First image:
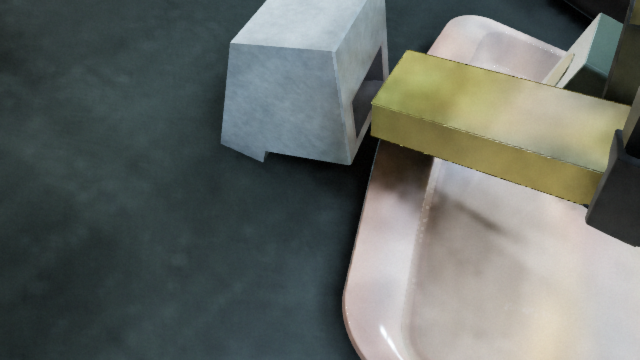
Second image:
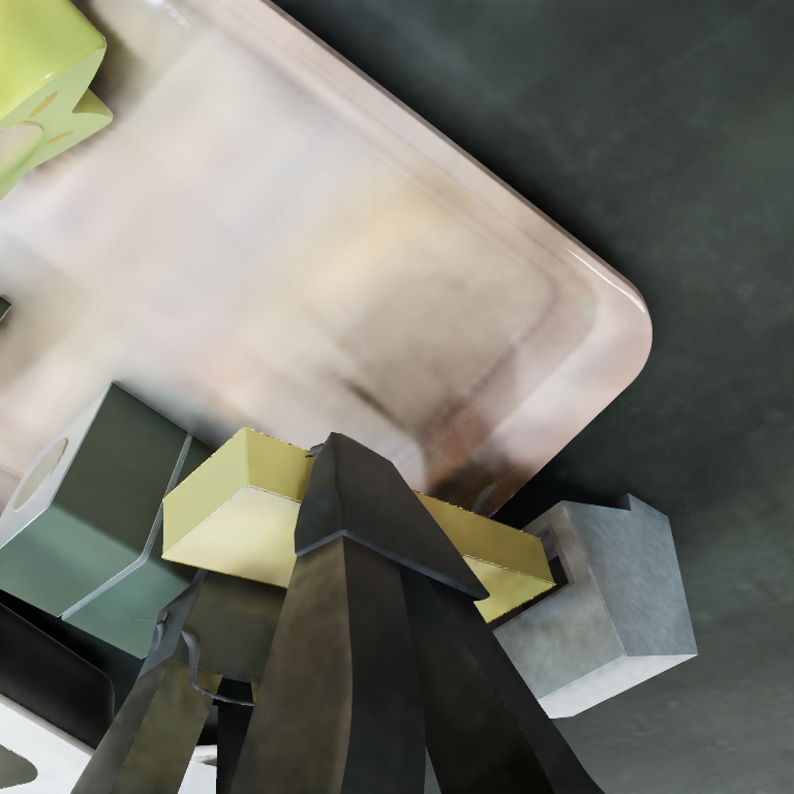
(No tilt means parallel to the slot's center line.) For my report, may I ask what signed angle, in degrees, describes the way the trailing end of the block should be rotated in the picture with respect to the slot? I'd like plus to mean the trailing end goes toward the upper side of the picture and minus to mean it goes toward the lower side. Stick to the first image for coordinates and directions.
+9°

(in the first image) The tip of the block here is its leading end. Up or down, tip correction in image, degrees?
Down 9°

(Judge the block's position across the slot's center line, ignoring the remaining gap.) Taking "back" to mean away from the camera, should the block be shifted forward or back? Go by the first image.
back
